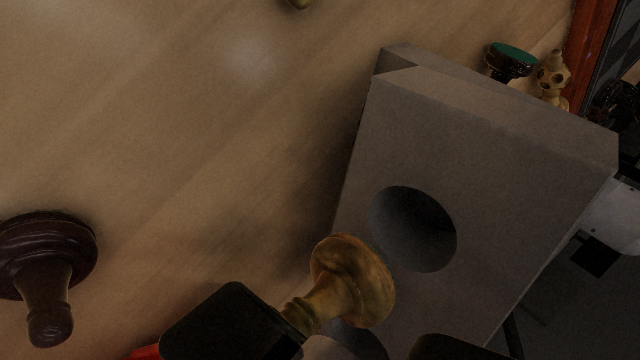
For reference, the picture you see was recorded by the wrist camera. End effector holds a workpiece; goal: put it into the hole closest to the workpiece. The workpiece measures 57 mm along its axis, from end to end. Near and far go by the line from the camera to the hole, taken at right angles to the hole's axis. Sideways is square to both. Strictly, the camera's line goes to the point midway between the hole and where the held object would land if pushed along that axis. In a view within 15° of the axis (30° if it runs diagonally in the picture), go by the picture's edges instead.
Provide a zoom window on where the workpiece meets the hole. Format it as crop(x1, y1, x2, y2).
crop(260, 120, 500, 360)
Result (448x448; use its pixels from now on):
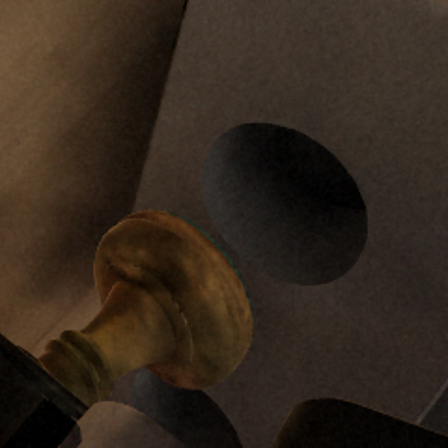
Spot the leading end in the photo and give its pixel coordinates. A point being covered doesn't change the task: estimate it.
(185, 285)
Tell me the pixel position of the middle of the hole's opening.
(277, 205)
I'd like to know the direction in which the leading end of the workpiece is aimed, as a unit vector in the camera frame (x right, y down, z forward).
[0.70, -0.32, 0.64]
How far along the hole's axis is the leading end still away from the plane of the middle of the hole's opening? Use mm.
20 mm
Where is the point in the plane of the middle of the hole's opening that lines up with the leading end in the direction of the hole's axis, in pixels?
(238, 233)
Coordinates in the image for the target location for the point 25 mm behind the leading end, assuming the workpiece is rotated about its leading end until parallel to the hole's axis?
(99, 367)
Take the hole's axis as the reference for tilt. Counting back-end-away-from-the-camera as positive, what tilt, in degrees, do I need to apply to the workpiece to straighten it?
-5 degrees
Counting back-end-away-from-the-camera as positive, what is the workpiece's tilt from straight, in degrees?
5 degrees
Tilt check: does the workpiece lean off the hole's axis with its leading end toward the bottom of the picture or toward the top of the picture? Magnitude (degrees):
Down, 5°
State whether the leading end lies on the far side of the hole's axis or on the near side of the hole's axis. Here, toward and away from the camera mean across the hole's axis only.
Far side
